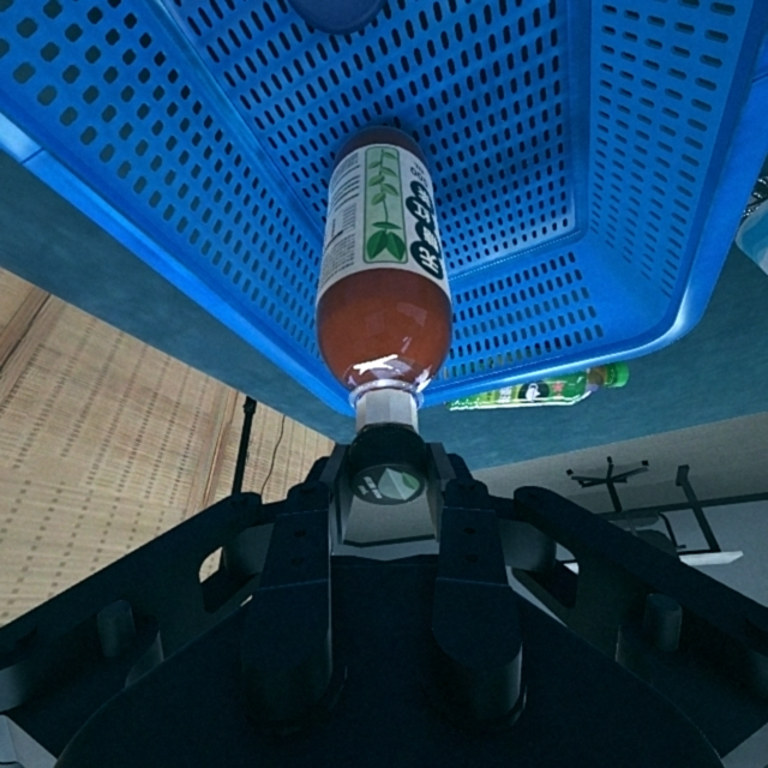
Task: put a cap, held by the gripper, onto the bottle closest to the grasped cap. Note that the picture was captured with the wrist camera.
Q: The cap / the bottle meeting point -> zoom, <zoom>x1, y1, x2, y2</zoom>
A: <zoom>330, 390, 450, 510</zoom>
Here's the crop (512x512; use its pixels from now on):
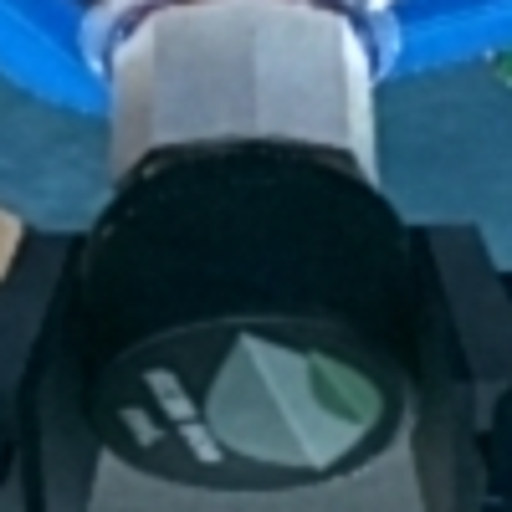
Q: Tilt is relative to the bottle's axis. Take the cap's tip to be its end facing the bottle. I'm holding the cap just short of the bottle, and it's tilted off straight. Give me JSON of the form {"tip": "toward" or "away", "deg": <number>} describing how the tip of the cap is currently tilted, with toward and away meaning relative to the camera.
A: {"tip": "away", "deg": 16}
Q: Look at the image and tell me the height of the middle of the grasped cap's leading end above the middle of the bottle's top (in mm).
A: 5.3 mm
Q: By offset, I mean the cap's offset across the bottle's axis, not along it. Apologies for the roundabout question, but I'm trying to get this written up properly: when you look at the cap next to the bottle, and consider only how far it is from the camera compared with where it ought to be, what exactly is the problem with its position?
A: It's too far from the camera
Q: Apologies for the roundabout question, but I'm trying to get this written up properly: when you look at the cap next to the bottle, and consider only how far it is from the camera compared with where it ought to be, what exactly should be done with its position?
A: Move it closer to the camera
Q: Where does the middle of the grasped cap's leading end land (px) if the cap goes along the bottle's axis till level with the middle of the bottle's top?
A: x=246, y=203
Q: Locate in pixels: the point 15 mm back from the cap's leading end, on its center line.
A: x=250, y=394
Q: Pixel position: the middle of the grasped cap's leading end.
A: x=247, y=255
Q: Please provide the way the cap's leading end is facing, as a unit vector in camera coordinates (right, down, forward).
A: [-0.01, -0.68, 0.74]
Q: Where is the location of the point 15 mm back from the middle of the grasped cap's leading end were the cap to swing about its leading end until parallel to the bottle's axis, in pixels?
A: x=251, y=413
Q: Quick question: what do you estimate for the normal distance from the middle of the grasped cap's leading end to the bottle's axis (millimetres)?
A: 3.3 mm
